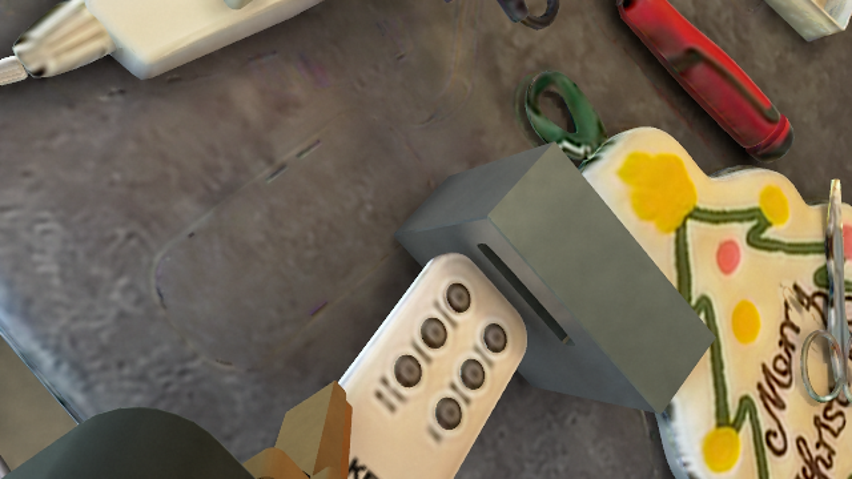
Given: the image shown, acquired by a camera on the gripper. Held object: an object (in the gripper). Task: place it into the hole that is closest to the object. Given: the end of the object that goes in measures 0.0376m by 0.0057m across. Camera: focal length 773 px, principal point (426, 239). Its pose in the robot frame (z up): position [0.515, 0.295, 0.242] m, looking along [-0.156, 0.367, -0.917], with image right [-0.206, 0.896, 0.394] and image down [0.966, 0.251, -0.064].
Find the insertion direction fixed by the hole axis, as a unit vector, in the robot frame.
[-0.85, 0.52, 0.00]
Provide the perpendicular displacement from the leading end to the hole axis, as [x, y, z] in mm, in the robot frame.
[2.6, 4.2, 11.5]
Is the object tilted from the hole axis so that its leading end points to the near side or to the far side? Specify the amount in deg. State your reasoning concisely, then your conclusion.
If it were straight, the object would be seen about 70° from end-on
It's seen about 54° from end-on
Its back end leans 70 - 54 = 16° to the near side, so its leading end points to the far side
Answer: Far side, 16 degrees
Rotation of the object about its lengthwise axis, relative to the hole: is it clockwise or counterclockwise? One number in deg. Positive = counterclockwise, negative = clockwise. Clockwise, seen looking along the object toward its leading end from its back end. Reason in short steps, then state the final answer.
Across its leading end, its midline runs from (458, 250) to (523, 323)
Matched to the hole, that would run from (458, 251) to (523, 323)
So it's rolled about 0°
Answer: 0
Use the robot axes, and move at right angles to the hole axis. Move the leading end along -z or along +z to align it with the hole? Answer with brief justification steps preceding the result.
Move right ≈ 8.8 mm, along [0.49, 0.79, 0.37]
Move to the far side ≈ -8.9 mm, along [0.19, 0.32, -0.93]
z: 8.8 × 0.37 + -8.9 × -0.93 = 11.5 mm
Answer: +z
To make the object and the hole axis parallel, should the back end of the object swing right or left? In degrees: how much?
Left, 6 degrees
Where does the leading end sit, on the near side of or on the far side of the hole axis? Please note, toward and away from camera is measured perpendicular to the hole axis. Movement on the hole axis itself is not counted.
Far side
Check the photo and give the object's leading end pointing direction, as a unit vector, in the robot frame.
[-0.81, 0.50, -0.30]
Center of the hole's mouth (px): (527, 295)
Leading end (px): (491, 287)
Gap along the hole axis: 1.7 mm
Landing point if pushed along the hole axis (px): (495, 283)
